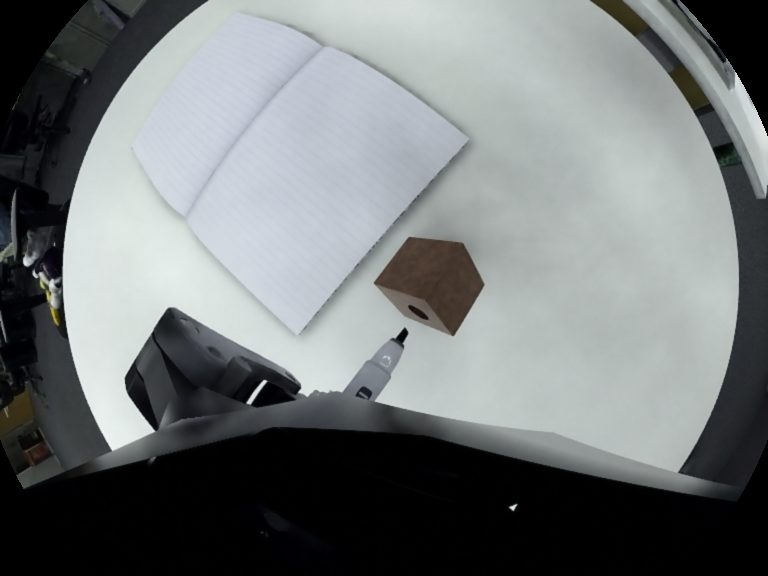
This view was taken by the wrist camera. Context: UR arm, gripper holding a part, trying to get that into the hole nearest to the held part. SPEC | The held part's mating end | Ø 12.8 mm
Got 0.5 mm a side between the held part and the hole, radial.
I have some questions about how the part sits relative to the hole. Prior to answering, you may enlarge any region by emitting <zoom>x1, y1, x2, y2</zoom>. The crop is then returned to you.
<zoom>350, 290, 460, 400</zoom>
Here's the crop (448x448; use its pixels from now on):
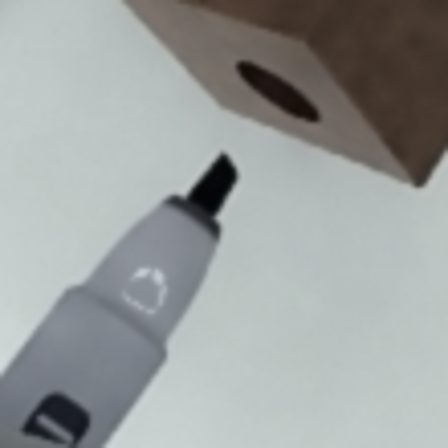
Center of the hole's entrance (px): (278,92)
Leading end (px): (232,162)
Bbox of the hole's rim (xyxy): [236, 61, 320, 122]
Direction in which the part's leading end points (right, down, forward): [0.58, -0.74, 0.34]
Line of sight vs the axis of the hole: 75 degrees

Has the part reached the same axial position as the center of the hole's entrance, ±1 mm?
No
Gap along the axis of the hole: 11.1 mm
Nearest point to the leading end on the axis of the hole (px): (232,157)
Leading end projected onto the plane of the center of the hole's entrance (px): (276,98)
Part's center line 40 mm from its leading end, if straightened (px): (61,401)

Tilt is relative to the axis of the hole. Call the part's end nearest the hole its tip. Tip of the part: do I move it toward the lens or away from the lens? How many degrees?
Toward the lens, 5°

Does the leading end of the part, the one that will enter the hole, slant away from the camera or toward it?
away
